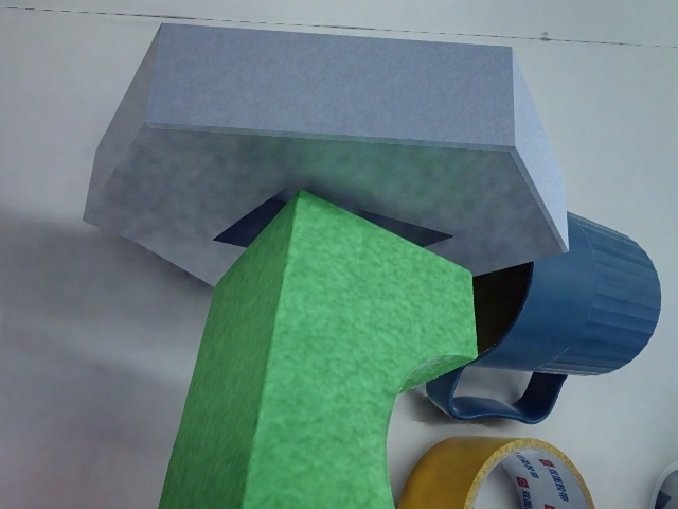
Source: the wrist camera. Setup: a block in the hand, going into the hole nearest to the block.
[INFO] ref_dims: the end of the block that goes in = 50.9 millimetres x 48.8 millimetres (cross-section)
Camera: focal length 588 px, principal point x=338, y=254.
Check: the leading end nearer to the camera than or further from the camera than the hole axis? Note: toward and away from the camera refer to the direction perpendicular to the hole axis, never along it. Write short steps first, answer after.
Leading end at x=337, y=276, hole at x=326, y=238
Gap along the axis ≈ 13.0 mm
Pushed straight in, it lands at x=339, y=229
Its miss has a component of 9.3 px nearer to the camera
Scale that way ≈ 1.16 px/mm
Offset = 9.3 / 1.16 = 8.0 mm
Answer: nearer
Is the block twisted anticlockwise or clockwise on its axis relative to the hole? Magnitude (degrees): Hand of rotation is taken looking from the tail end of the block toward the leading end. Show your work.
Across its leading end, its midline runs from x=251, y=238 to x=412, y=308
Matched to the hole, that would run from x=252, y=237 to x=411, y=309
So it's rolled about 1° anticlockwise
Answer: 1° anticlockwise
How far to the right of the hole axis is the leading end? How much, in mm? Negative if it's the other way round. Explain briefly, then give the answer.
Leading end at x=337, y=276, hole at x=326, y=238
Gap along the axis ≈ 13.0 mm
Pushed straight in, it lands at x=339, y=229
Its miss has a component of 12.4 px to the right
Scale that way ≈ 3.61 px/mm
Offset = 12.4 / 3.61 = 3.4 mm
Answer: 3.4
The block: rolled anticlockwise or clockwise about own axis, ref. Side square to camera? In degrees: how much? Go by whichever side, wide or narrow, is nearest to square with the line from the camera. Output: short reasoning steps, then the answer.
Across its leading end, its midline runs from x=251, y=238 to x=412, y=308
Square to the camera, that would run from x=242, y=264 to x=431, y=287
So it's rolled about 29° clockwise
Answer: 29° clockwise
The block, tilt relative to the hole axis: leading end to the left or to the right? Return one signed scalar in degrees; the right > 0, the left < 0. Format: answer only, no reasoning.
3
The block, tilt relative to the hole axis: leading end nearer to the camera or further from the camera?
further
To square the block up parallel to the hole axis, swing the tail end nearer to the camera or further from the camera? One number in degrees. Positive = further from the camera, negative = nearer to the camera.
19
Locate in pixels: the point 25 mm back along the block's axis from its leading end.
x=326, y=362
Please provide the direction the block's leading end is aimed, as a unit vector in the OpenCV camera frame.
[0.10, -0.80, 0.59]
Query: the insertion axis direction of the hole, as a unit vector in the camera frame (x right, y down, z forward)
[0.06, -0.96, 0.29]
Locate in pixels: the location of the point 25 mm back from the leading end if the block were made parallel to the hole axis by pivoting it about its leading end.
x=331, y=371
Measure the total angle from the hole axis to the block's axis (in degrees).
19
